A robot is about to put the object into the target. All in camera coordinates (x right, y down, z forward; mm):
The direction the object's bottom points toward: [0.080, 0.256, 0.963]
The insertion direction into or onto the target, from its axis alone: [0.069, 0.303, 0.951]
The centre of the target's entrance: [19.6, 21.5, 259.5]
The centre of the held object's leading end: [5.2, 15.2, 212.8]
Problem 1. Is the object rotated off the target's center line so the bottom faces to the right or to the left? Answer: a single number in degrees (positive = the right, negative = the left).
1

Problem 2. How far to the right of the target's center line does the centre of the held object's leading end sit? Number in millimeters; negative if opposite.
-11

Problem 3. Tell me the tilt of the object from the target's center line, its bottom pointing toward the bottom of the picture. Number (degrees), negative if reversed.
-3

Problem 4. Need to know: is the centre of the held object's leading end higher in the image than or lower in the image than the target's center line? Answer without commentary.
Lower
